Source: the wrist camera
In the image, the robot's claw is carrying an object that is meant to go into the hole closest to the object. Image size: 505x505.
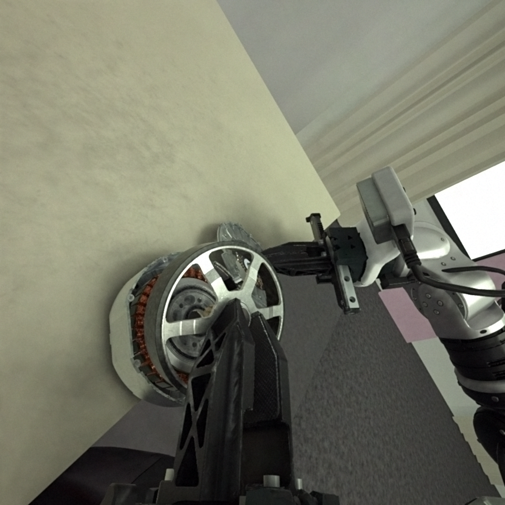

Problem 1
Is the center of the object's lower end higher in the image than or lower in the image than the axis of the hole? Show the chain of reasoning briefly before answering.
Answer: Leading end at (207, 312), hole at (198, 320)
Gap along the axis ≈ 11.0 mm
Pushed straight in, it lands at (197, 316)
Its miss has a component of 4.2 px up in the image
Scale that way ≈ 1.57 px/mm
Offset = 4.2 / 1.57 = 2.7 mm
Answer: higher
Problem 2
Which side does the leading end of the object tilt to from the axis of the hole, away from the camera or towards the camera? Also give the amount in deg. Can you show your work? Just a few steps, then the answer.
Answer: Leading end at (207, 312)
10 mm back along its center line: (216, 314)
If it were straight, that would be at (217, 308)
The difference has a component of 2.5 px towards the camera
At about 1.29 px/mm, that's 2.5 / 1.29 = 1.9 mm
Its rear end leans asin(1.9 / 10) = 11° that way, so its leading end points away from the camera
Answer: away, 11°
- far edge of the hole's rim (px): (207, 317)
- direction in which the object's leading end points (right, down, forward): [-0.65, 0.04, 0.76]
